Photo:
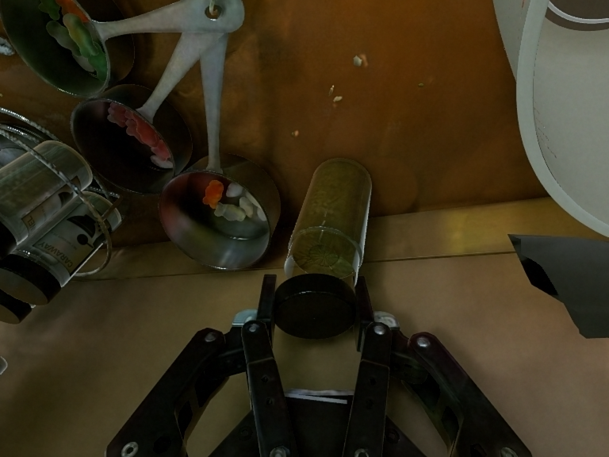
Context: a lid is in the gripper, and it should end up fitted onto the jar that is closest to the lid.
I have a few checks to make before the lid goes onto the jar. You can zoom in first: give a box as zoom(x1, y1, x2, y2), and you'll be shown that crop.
zoom(230, 200, 380, 350)
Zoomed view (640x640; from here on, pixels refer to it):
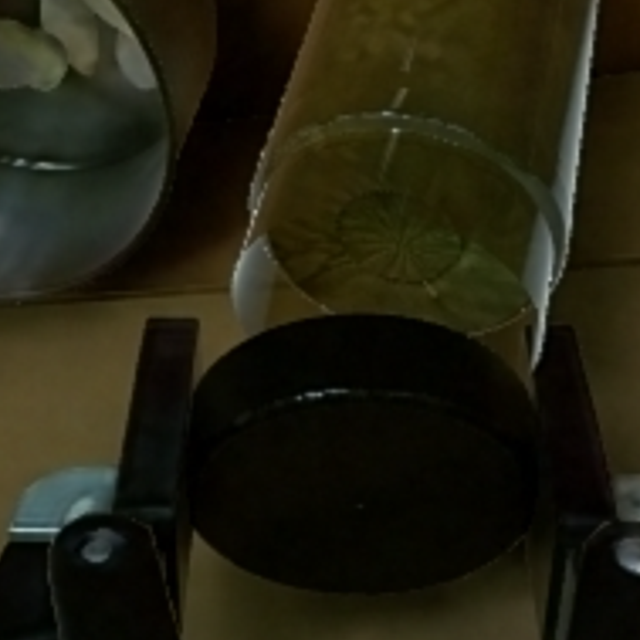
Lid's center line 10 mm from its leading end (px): (360, 488)

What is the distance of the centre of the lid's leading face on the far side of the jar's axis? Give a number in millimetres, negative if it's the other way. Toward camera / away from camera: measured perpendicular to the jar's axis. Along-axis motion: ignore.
14.2

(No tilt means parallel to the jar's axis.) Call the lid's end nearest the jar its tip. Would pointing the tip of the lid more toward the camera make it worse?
No

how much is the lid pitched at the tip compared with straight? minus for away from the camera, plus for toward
-2.3°
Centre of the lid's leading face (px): (360, 423)

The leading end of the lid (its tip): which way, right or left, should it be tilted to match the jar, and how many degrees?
Right, 11.6°

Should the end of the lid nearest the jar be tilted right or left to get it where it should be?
right
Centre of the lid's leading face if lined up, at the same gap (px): (374, 358)
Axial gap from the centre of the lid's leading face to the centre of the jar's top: 19.1 mm
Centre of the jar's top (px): (401, 246)
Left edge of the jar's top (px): (265, 212)
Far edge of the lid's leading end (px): (338, 517)
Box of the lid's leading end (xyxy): [188, 311, 531, 518]
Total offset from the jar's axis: 14.2 mm
